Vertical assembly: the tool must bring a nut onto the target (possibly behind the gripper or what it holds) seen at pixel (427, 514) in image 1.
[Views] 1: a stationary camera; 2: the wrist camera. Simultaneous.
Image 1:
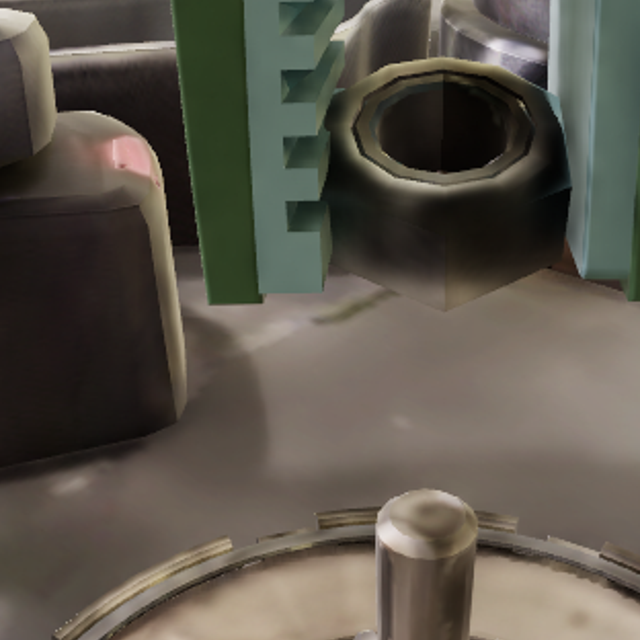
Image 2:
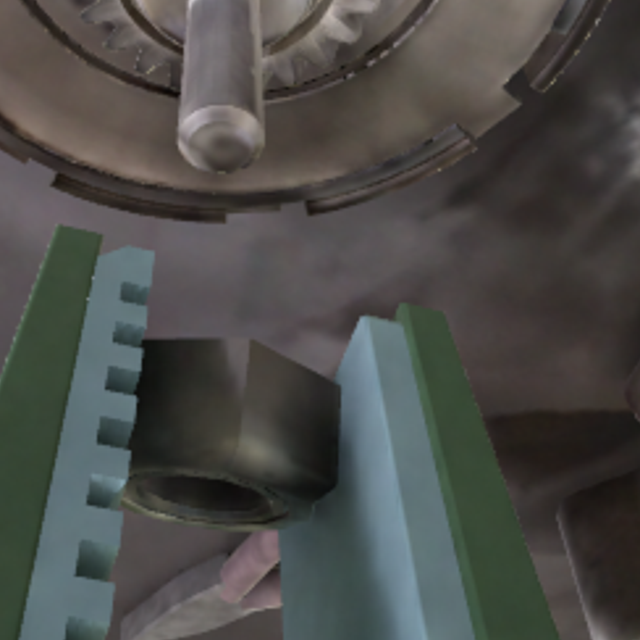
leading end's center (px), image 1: (442, 213)
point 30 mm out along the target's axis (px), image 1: (440, 205)
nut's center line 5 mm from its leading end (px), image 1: (443, 161)
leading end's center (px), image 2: (218, 385)
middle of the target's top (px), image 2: (220, 147)
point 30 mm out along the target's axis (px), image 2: (215, 395)
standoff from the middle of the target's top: 29.2 mm
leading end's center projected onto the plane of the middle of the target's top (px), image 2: (223, 146)
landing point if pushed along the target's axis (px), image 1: (429, 512)
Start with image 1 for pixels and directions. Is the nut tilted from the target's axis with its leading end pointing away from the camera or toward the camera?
away
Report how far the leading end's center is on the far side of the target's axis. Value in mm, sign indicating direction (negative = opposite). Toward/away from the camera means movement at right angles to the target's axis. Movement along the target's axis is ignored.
0.2
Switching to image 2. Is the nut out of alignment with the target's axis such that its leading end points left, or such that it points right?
right
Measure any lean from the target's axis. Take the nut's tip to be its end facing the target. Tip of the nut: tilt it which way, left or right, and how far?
6.1° to the left
